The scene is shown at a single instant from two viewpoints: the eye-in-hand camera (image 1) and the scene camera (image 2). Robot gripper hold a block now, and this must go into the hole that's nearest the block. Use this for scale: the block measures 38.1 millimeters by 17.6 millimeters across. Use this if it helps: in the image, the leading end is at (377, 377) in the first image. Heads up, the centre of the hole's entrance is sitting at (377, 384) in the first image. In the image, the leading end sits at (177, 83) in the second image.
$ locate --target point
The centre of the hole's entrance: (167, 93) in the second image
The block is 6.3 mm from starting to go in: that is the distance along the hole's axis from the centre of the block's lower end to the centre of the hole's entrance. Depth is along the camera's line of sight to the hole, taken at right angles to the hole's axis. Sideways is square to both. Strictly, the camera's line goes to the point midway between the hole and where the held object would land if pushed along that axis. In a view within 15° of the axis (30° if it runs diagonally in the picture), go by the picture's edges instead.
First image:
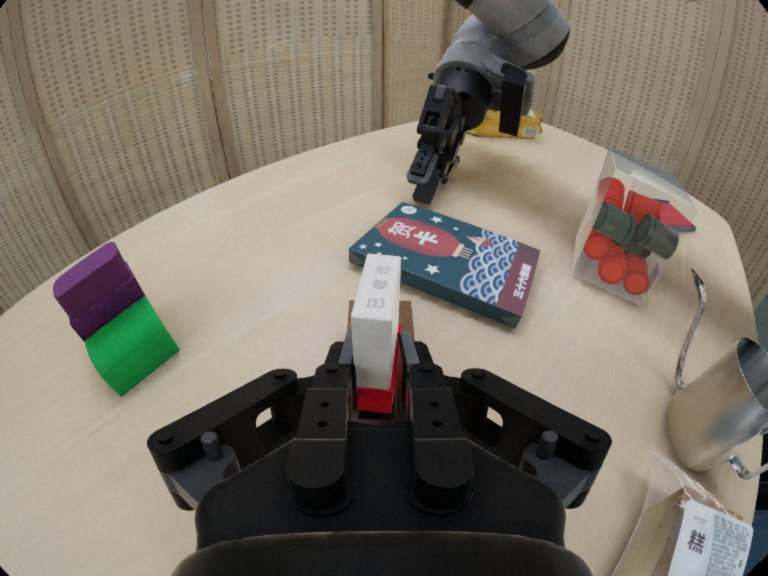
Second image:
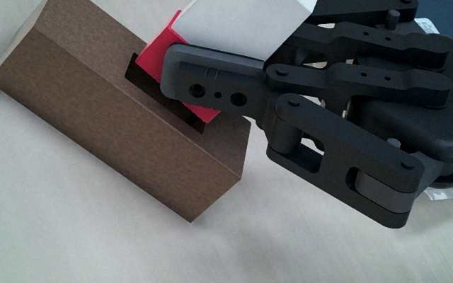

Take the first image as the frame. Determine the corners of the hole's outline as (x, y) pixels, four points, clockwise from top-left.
(359, 352), (394, 352), (397, 419), (357, 419)
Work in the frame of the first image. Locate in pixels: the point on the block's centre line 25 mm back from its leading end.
(378, 349)
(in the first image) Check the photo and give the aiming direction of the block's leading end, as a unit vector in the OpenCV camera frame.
[-0.02, 0.72, 0.69]
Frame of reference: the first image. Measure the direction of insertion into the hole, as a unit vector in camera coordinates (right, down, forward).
[-0.02, 0.71, 0.70]
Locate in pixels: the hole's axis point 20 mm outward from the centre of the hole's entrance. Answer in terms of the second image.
(198, 62)
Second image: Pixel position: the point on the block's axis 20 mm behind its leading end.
(207, 52)
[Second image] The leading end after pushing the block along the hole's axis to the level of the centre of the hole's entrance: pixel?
(167, 92)
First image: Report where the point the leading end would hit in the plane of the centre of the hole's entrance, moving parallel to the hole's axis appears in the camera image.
(377, 383)
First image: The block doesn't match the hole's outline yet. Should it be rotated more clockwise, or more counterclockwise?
It should be rotated more counterclockwise.
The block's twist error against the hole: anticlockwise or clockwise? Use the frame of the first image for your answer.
The twist error is clockwise.
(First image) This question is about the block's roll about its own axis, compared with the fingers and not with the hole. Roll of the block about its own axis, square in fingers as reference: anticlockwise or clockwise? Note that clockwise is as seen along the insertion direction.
Clockwise
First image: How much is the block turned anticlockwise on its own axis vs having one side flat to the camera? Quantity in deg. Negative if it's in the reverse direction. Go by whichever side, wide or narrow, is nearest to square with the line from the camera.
-8
